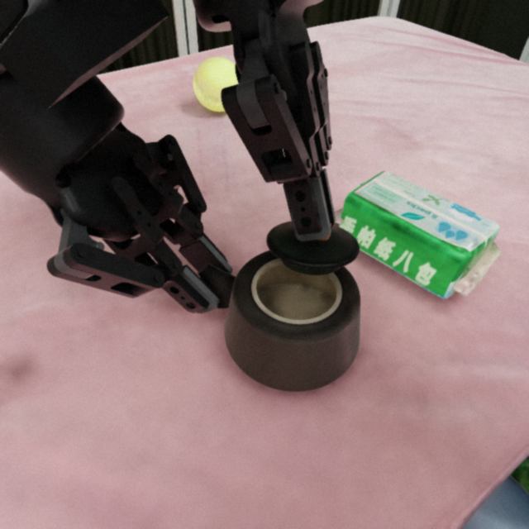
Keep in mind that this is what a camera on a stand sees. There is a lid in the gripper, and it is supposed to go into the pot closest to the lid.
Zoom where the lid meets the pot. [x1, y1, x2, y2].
[220, 180, 400, 360]
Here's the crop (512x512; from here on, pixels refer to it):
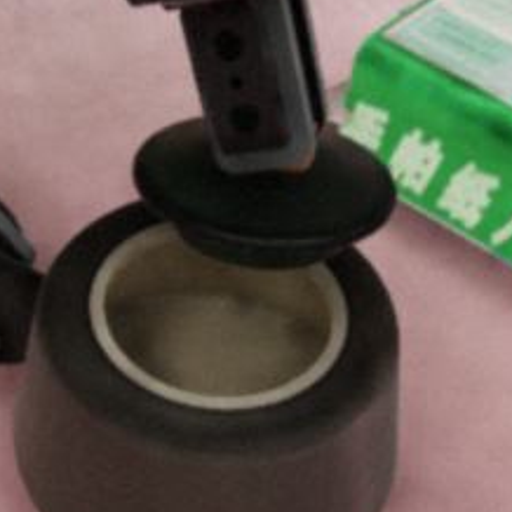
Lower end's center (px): (257, 221)
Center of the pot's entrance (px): (218, 305)
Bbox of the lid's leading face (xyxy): [168, 177, 346, 270]
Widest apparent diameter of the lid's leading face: 180 px
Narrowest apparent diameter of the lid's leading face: 91 px
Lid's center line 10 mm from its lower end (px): (262, 184)
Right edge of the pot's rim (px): (334, 319)
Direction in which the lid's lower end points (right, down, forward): [-0.06, 0.84, 0.54]
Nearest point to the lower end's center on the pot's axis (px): (222, 264)
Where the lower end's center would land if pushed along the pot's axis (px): (252, 261)
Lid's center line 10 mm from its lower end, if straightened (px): (261, 189)
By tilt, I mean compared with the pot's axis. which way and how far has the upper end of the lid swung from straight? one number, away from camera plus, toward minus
+12.8°
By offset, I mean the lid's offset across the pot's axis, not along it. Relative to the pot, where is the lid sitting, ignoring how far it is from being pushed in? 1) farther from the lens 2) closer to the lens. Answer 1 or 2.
1
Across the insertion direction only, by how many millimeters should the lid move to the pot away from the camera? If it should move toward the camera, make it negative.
-15.5 mm
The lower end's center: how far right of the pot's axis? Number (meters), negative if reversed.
0.0068
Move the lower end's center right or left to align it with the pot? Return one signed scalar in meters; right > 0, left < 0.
-0.0068
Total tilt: 12.8 degrees
